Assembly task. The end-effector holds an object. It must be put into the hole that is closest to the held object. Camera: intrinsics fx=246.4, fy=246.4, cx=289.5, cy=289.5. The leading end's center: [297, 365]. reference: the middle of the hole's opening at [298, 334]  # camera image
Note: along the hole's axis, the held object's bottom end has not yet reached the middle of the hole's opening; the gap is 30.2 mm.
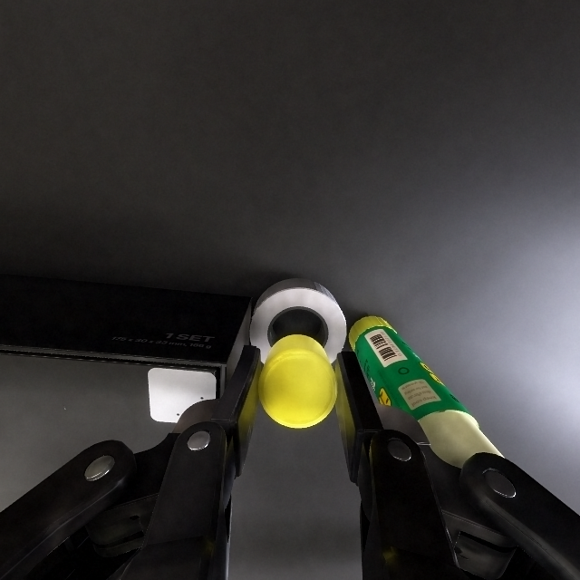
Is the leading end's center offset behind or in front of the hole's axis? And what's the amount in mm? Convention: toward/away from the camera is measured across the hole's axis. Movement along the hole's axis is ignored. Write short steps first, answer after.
Leading end at [297, 365], hole at [298, 334]
Gap along the axis ≈ 30.2 mm
Pushed straight in, it lands at [294, 336]
Its miss has a component of 0.9 px away from the viewer
Scale that way ≈ 1.47 px/mm
Offset = 0.9 / 1.47 = 0.6 mm
So: Behind, 0.6 mm
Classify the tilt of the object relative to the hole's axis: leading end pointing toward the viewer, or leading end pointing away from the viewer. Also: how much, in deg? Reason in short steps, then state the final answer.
Leading end at [297, 365]
20 mm back along its center line: [297, 380]
If it were straight, that would be at [299, 394]
The difference has a component of 12.1 px toward the viewer
At about 2.01 px/mm, that's 12.1 / 2.01 = 6.0 mm
Its rear end leans asin(6.0 / 20) = 17° that way, so its leading end points away from the viewer
So: Away, 17 deg
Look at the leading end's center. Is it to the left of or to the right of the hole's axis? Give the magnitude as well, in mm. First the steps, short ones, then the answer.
Leading end at [297, 365], hole at [298, 334]
Gap along the axis ≈ 30.2 mm
Pushed straight in, it lands at [294, 336]
Its miss has a component of 3.2 px to the left
Scale that way ≈ 1.64 px/mm
Offset = 3.2 / 1.64 = 2.0 mm
So: Left, 2.0 mm
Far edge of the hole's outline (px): [300, 358]
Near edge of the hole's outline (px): [295, 309]
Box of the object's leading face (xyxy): [266, 334, 328, 396]
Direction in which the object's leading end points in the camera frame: [0.02, 0.00, 1.00]
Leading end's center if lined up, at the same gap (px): [301, 364]
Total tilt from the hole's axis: 18 deg
